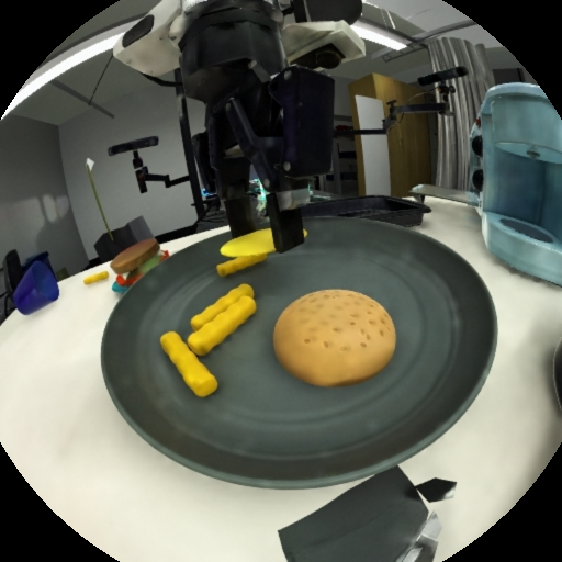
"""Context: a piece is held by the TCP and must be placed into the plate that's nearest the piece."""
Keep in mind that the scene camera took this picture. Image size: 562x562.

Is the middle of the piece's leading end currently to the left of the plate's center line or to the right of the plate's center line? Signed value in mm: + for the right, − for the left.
-14.4
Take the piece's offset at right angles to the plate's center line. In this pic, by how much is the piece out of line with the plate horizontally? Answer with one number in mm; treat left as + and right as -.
+14.4 mm
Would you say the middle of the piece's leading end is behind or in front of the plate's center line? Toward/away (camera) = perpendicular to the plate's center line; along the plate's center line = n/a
Behind
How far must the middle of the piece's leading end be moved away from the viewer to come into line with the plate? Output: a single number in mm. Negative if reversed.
-27.0
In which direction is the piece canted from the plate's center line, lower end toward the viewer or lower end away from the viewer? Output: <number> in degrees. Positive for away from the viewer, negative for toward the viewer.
-1
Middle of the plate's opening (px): x=289, y=261
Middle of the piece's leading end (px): x=265, y=240
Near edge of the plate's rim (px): x=340, y=474
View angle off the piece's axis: 74 degrees
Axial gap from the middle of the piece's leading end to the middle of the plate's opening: 7.9 mm
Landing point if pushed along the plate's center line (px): x=267, y=250
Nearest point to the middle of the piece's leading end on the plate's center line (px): x=288, y=250
